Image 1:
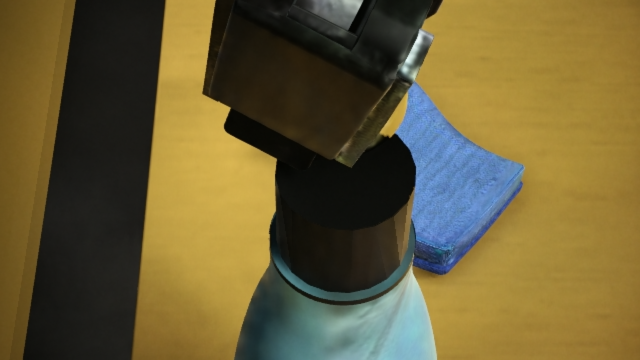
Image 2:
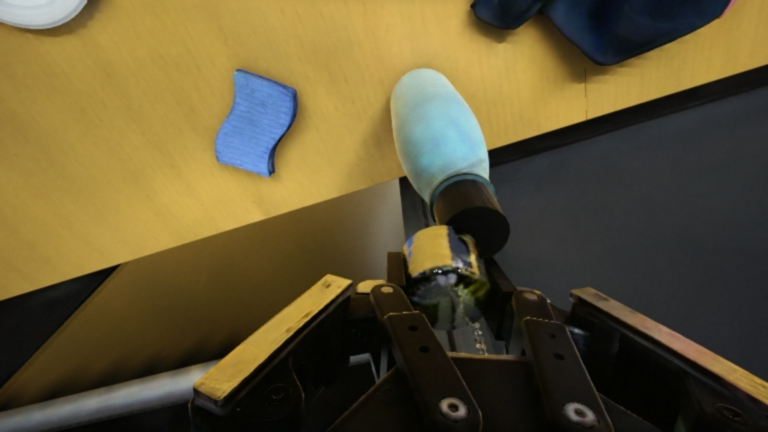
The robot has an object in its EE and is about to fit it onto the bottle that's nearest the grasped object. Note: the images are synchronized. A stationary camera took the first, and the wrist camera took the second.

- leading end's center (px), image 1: (327, 100)
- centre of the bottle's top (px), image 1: (345, 171)
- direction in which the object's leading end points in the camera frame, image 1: [0.00, 0.63, 0.78]
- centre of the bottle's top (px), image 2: (475, 236)
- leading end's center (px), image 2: (440, 256)
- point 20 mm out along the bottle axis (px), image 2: (485, 262)
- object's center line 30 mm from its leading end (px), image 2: (446, 303)
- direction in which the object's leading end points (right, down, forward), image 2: [0.05, -0.56, 0.83]
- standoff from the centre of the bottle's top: 3 mm
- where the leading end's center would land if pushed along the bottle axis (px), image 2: (439, 252)
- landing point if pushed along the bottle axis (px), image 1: (326, 108)
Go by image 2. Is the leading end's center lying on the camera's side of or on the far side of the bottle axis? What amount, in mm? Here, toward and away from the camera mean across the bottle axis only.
far side, 4 mm
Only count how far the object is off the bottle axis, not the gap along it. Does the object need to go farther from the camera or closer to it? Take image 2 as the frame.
Closer to the camera, by 4 mm.
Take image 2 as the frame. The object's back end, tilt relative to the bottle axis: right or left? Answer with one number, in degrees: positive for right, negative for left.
-4
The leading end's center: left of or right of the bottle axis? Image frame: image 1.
left
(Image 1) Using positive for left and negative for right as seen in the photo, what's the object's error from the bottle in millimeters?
+5 mm
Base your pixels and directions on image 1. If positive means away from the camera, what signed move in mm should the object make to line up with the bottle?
-19 mm
